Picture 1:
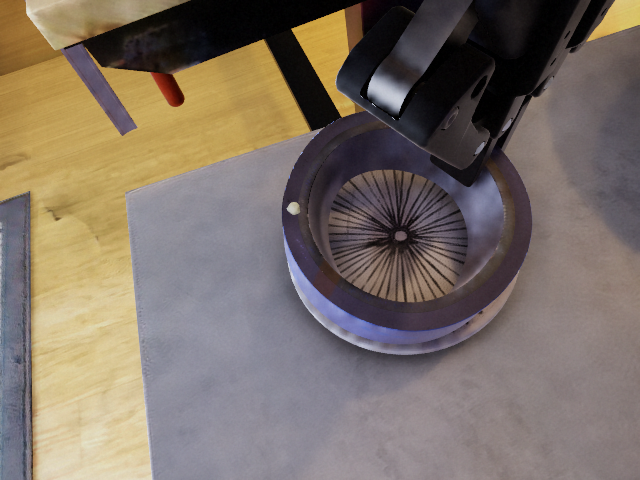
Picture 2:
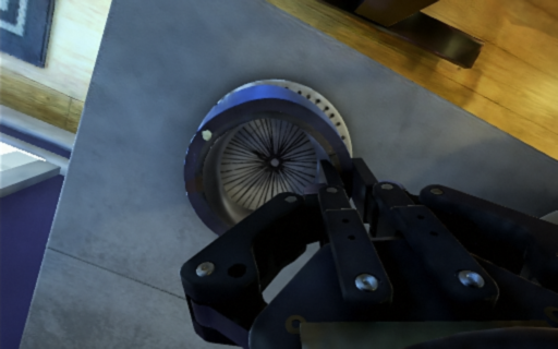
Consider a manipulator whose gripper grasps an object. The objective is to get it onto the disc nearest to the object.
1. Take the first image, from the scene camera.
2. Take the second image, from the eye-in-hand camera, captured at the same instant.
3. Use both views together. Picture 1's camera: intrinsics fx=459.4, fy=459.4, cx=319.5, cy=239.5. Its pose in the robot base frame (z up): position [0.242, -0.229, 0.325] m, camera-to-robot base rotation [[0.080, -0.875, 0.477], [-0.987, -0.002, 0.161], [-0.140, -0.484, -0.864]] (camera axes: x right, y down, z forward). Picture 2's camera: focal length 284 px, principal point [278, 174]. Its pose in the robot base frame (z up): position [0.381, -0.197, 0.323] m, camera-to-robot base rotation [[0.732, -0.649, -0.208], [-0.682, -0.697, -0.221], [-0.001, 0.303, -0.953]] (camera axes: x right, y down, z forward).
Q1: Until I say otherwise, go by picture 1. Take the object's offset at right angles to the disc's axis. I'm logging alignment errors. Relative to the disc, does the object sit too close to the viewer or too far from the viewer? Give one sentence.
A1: It sits too close to the viewer.

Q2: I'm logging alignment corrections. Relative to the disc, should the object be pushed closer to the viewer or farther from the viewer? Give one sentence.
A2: It should be pushed farther from the viewer.

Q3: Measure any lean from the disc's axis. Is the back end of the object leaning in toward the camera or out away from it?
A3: toward

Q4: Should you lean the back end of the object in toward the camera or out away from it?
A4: away

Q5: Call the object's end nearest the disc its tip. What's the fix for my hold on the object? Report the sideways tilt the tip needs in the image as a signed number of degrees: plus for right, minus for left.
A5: 6°
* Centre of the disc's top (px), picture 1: [399, 236]
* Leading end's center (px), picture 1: [394, 230]
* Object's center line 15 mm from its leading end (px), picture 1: [398, 215]
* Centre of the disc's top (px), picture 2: [273, 162]
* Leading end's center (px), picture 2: [269, 164]
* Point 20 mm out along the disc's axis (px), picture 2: [273, 171]
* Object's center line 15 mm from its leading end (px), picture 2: [268, 175]
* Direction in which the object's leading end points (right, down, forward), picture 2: [0.01, -0.45, 0.89]
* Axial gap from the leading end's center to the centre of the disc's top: 8.4 mm
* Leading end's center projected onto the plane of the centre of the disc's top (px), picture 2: [269, 161]
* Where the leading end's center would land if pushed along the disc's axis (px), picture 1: [394, 239]
